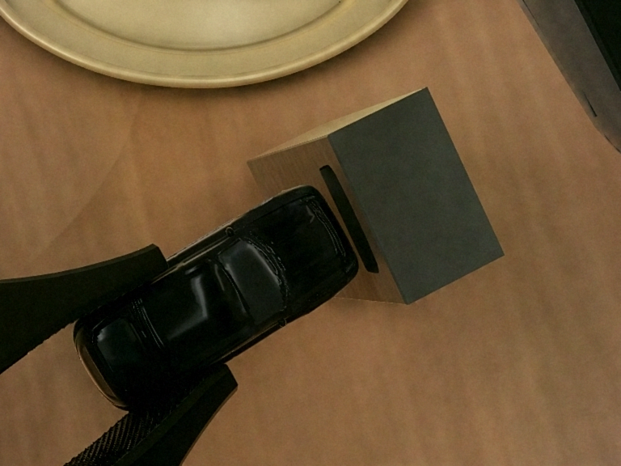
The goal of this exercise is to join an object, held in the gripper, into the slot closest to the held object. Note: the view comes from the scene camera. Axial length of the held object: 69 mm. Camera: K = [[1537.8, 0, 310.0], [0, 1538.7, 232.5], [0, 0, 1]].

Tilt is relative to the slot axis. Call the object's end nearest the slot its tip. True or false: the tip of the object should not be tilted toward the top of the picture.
True
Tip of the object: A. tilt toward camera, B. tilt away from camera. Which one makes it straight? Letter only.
B
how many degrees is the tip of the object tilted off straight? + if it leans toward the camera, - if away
+7°
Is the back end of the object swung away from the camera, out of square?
Yes
